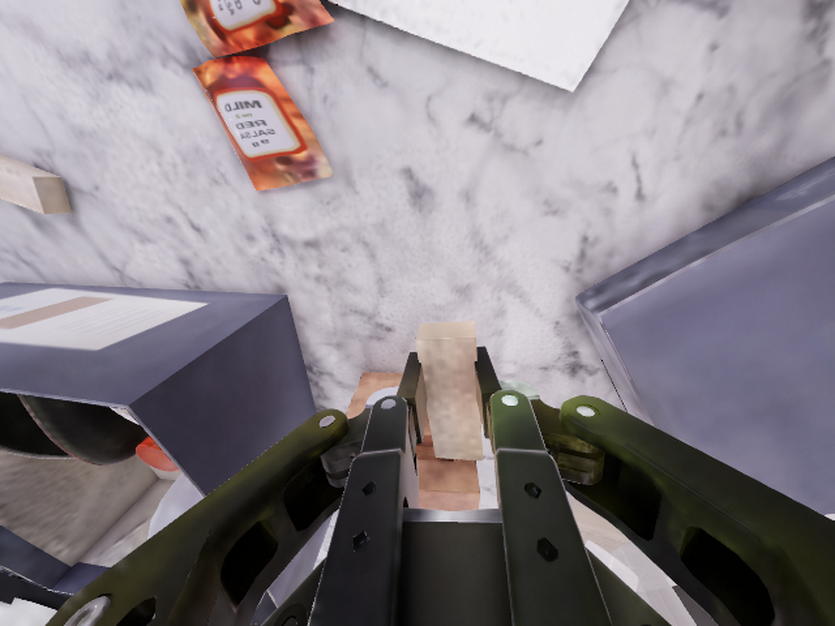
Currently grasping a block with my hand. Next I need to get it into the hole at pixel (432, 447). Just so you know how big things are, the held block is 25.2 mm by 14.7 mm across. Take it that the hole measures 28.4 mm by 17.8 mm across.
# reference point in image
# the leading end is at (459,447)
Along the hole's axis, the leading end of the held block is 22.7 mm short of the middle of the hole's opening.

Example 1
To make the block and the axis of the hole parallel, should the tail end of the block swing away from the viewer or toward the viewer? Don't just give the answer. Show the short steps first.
If it were straight, the block would be seen about 35° from end-on
It's seen about 37° from end-on
Its tail end leans 37 - 35 = 2° away from the viewer, so its leading end points toward the viewer
Final answer: Toward

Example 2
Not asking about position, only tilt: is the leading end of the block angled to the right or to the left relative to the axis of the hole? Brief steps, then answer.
Leading end at (459,447)
50 mm back along its center line: (451,376)
If it were straight, that would be at (463,378)
The difference has a component of 12.3 px to the left
At about 2.14 px/mm, that's 12.3 / 2.14 = 5.7 mm
Its tail end leans asin(5.7 / 50) = 7° that way, so its leading end points to the right
Final answer: Right

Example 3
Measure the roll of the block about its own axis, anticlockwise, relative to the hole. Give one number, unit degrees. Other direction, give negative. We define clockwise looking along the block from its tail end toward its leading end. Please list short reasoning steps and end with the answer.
Across its leading end, its midline runs from (436,445) to (482,448)
Matched to the hole, that would run from (436,447) to (482,446)
So it's rolled about 5° clockwise
Final answer: -5

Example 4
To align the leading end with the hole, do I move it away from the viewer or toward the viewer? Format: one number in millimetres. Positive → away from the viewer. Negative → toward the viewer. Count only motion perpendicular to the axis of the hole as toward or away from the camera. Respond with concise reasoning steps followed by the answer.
Leading end at (459,447), hole at (432,447)
Gap along the axis ≈ 22.7 mm
Pushed straight in, it lands at (457,471)
Its miss has a component of 21.8 px toward the viewer
Scale that way ≈ 1.55 px/mm
Offset = 21.8 / 1.55 = 14.1 mm
Final answer: 14.1

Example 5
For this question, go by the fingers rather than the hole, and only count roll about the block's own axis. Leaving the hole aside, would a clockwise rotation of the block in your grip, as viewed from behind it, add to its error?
Yes

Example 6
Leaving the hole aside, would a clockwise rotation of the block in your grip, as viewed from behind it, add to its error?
Yes
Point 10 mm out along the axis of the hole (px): (432,437)
